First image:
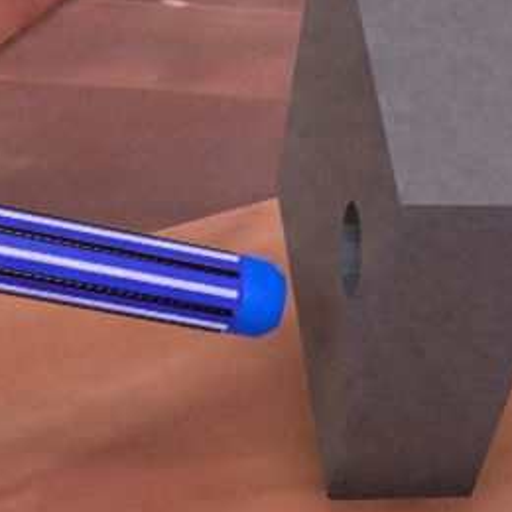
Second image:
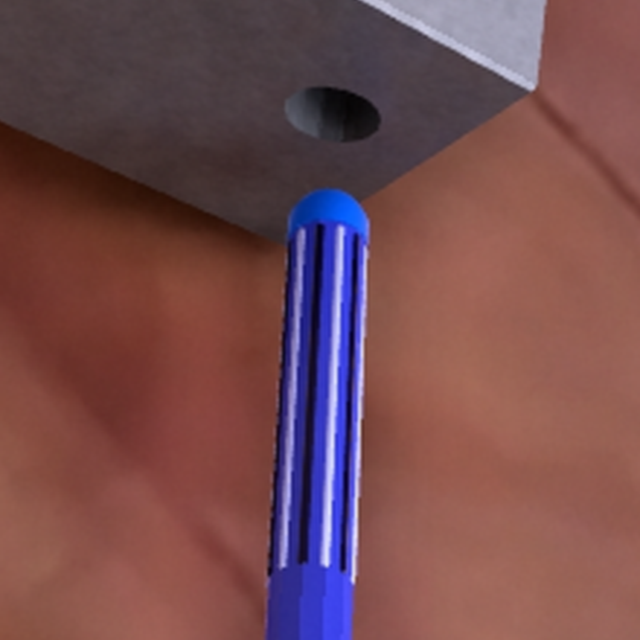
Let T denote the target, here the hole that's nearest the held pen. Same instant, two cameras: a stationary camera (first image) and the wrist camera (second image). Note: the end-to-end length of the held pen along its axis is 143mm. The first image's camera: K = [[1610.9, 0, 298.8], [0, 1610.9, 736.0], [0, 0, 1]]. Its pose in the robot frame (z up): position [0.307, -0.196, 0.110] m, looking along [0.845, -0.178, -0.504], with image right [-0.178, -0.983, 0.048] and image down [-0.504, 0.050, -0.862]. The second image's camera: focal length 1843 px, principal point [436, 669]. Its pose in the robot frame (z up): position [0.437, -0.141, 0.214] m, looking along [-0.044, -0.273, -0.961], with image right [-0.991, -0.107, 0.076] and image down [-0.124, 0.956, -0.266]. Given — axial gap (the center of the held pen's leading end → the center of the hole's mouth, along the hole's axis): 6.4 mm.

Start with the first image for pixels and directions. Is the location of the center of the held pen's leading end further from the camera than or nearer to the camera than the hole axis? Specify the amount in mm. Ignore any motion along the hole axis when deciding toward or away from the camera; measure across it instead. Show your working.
The first image: leading end at [276, 301], hole at [350, 251]
The second image: leading end at [329, 208], hole at [332, 115]
Let g be the gap along the axis, d the offset away from the first image's camera, and s the offset downward in the first image
s ≈ 4.2 mm
In the first image it looks 6.3 mm out along the axis: 0.98 g + 0.21 d = 6.3
In the second image it looks 0.8 mm across the axis (right is positive): -0.95 d + 0.31 s = 0.8
Solving: g = 6.3 mm, d = 0.5 mm
Final answer: 0.5 mm further
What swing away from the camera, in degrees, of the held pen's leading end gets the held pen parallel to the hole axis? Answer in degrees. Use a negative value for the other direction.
-7
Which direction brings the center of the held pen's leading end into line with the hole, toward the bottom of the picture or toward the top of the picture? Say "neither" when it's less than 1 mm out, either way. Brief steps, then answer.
Leading end at [276, 301], hole at [350, 251]
Gap along the axis ≈ 6.4 mm
Pushed straight in, it lands at [349, 301]
Its miss has a component of 50.4 px toward the bottom of the picture
Scale that way ≈ 12.02 px/mm
Offset = 50.4 / 12.02 = 4.2 mm
Final answer: up
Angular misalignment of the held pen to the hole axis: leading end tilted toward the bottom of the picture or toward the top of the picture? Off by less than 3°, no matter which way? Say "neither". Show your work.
Leading end at [276, 301]
20 mm back along its center line: [47, 258]
If it were straight, that would be at [42, 302]
The difference has a component of 44.1 px toward the top of the picture
At about 12.52 px/mm, that's 44.1 / 12.52 = 3.5 mm
Its rear end leans asin(3.5 / 20) = 10° that way, so its leading end points toward the bottom of the picture
Final answer: down
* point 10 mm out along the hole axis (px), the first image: [235, 250]
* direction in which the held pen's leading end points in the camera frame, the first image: [0.94, 0.09, 0.34]
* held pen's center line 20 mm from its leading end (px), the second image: [319, 401]
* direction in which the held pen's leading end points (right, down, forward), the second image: [0.01, -0.89, 0.46]
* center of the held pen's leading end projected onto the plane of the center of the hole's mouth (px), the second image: [338, 143]
